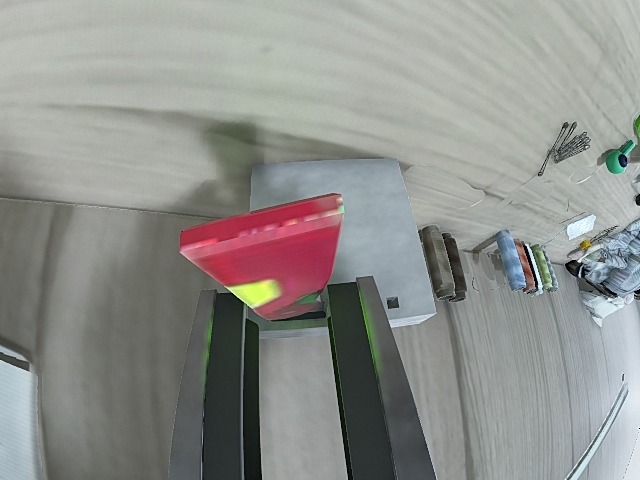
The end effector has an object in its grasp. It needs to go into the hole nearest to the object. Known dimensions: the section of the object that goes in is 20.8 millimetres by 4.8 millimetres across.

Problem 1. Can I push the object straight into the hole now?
Not yet. Swing the object's rear end 3° up in the image, pivoting on its leading end. Twist it 11° clockwise, as seen from its rear end. Move the object 2.1 mm right. Then slide it straight in.
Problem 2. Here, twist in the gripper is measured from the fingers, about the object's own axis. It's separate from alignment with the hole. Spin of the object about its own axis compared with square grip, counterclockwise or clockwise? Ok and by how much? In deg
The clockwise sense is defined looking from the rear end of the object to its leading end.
10° counterclockwise
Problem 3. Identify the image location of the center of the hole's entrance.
(298, 311)
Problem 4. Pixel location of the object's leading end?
(292, 310)
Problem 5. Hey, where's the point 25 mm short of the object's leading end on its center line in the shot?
(286, 296)
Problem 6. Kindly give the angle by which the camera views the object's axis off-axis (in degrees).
10
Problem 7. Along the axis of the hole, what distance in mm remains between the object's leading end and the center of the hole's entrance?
Unclear from nearly end-on: about 0 to 9 mm. A side view would help.
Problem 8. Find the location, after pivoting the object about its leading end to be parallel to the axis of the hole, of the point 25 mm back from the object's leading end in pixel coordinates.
(286, 291)
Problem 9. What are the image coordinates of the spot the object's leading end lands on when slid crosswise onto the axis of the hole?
(298, 309)
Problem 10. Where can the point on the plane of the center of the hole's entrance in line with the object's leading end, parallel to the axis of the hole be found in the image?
(293, 312)
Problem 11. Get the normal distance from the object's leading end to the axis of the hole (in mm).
2.1
